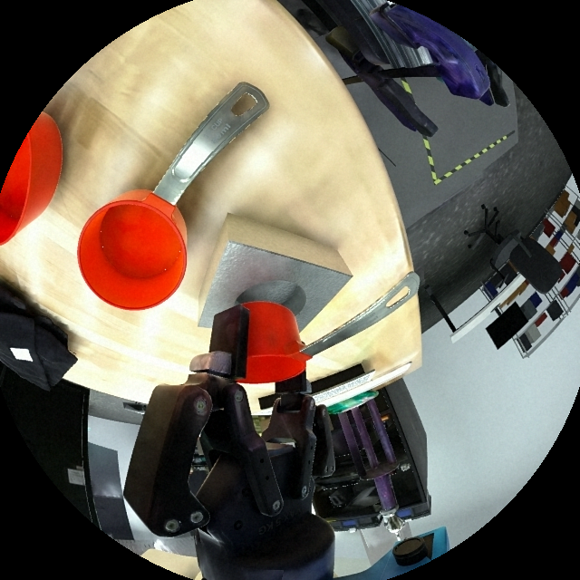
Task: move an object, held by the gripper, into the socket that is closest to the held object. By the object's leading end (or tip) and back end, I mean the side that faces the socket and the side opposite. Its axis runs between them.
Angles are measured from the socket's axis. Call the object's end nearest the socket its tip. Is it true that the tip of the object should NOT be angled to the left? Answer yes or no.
no
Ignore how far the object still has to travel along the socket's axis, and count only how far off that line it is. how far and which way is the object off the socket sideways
11 mm left
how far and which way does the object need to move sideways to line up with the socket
11 mm right
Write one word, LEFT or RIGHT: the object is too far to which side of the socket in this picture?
LEFT
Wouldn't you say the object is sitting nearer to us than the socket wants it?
Yes
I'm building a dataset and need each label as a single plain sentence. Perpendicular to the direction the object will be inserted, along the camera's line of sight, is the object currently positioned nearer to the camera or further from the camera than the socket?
It is positioned nearer to the camera.
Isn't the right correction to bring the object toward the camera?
No
